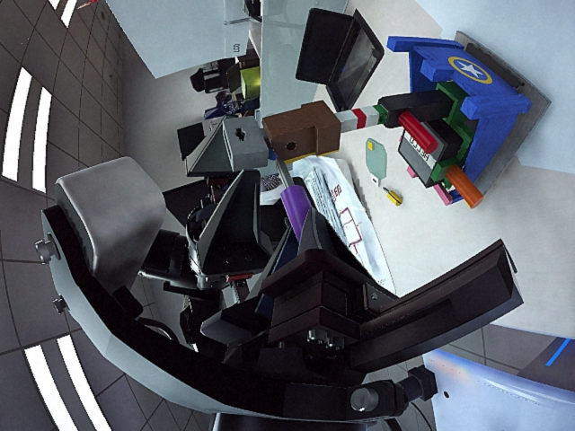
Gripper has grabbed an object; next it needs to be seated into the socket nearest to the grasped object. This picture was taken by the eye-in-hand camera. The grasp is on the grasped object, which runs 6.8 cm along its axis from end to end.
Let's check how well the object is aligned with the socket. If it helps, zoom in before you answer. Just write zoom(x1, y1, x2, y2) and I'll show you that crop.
zoom(220, 110, 320, 210)
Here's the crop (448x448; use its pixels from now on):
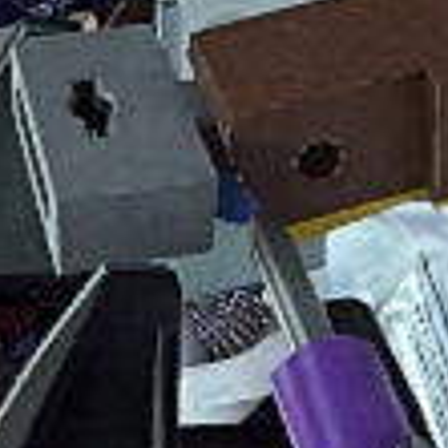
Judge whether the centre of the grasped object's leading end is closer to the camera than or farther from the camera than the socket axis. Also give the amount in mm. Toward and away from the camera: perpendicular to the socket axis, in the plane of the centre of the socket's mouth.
0.7 mm farther
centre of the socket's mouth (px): (320, 163)
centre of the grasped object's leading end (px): (259, 217)
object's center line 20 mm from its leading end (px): (300, 314)
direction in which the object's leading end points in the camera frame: [-0.32, -0.83, 0.46]
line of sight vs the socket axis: 45.3°
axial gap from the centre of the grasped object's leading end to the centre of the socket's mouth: 4.3 mm
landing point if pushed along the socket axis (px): (251, 199)
